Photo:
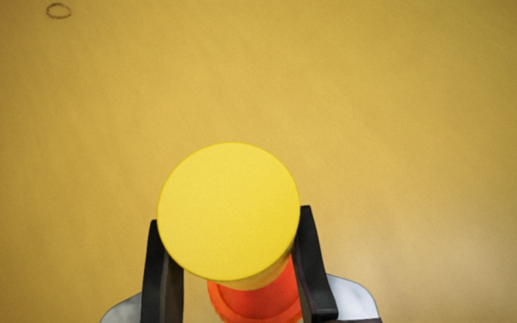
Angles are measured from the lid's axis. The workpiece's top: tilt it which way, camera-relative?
Away from the camera.
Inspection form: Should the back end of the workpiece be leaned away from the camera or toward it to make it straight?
The back end should be leaned 12° away from the camera.
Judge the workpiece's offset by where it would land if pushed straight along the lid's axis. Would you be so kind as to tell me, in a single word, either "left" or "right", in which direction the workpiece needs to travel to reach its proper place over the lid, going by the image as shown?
right
